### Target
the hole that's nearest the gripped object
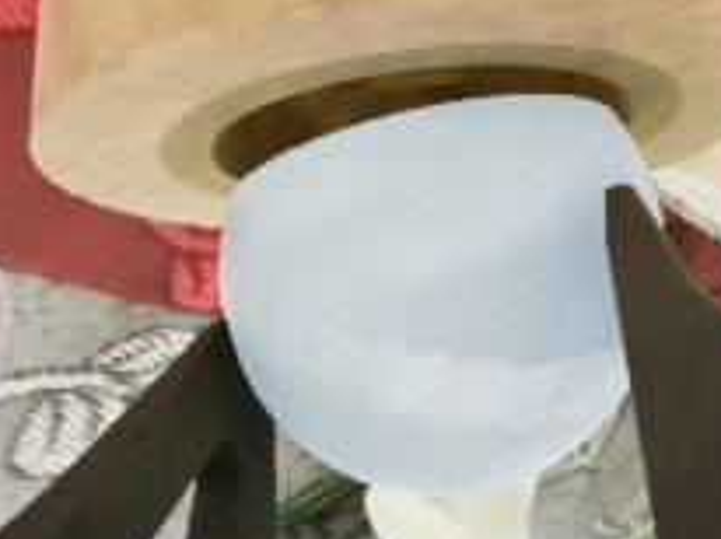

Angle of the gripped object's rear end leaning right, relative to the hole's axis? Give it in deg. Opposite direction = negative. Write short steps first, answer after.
Leading end at [428, 167]
30 mm back along its center line: [472, 386]
If it were straight, that would be at [451, 390]
The difference has a component of 21.9 px right
At about 7.57 px/mm, that's 21.9 / 7.57 = 2.9 mm
Its rear end leans asin(2.9 / 30) = 6° that way, so its leading end points left
Final answer: 6
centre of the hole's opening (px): [428, 140]
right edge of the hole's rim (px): [635, 115]
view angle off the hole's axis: 73°
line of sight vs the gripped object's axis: 75°
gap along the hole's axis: 4.2 mm
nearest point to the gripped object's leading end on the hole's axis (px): [431, 168]
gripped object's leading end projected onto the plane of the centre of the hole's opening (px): [425, 139]
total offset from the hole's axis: 0.6 mm
